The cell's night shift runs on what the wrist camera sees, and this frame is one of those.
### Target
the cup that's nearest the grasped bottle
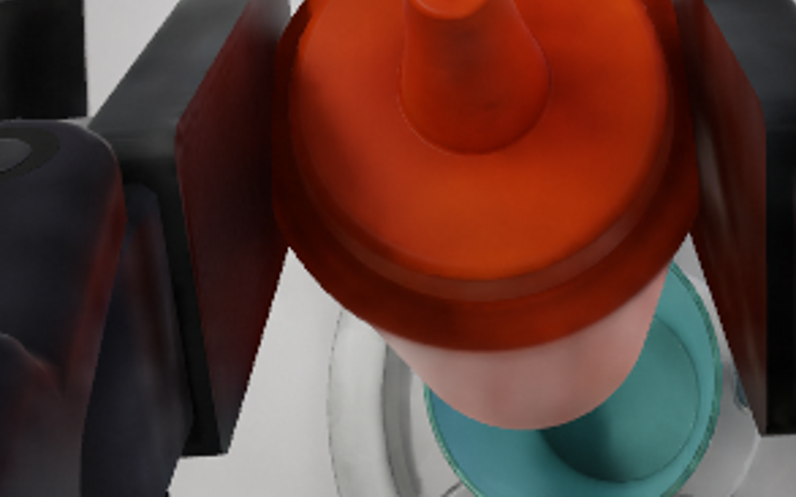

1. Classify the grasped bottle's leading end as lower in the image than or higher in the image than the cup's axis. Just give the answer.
higher
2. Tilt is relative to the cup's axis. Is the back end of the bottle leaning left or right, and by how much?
Right, 8°
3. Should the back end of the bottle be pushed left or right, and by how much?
Left, 8°
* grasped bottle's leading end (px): x=522, y=295
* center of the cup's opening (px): x=568, y=370
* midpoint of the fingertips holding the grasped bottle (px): x=482, y=59
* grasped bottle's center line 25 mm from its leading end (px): x=514, y=260
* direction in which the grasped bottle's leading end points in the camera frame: [0.09, 0.41, 0.91]
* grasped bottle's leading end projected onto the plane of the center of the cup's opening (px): x=561, y=323
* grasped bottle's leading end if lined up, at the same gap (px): x=529, y=349
